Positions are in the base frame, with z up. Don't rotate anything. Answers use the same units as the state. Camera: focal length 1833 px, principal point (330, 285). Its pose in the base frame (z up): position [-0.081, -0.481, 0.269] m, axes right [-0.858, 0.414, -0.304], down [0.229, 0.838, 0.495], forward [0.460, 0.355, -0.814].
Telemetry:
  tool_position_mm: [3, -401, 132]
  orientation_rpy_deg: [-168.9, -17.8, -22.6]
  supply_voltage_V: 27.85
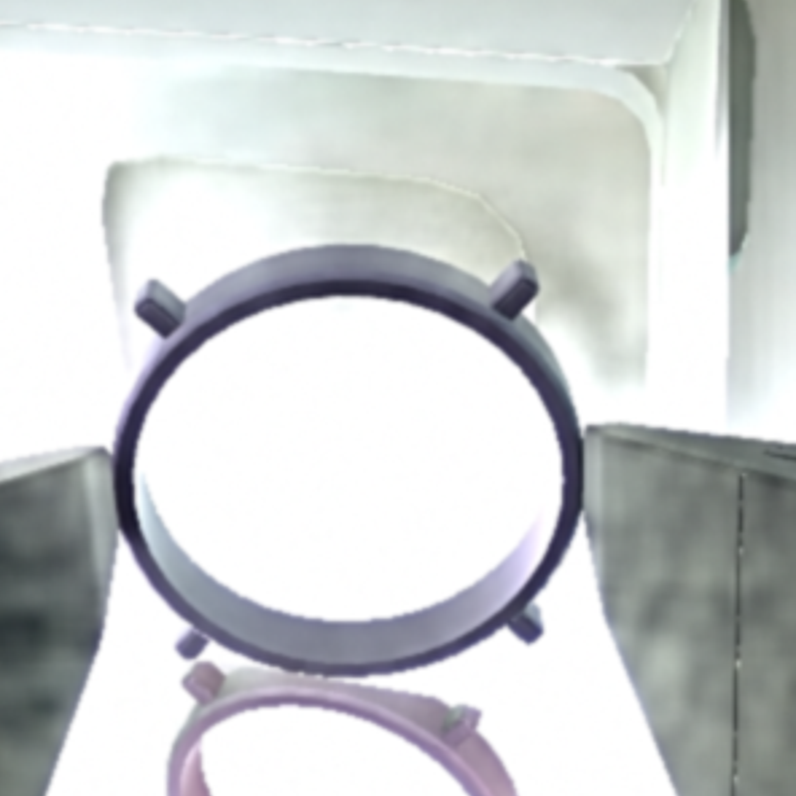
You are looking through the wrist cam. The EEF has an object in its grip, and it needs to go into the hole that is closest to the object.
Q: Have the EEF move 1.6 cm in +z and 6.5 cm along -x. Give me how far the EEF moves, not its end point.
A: [-65, 0, 16]
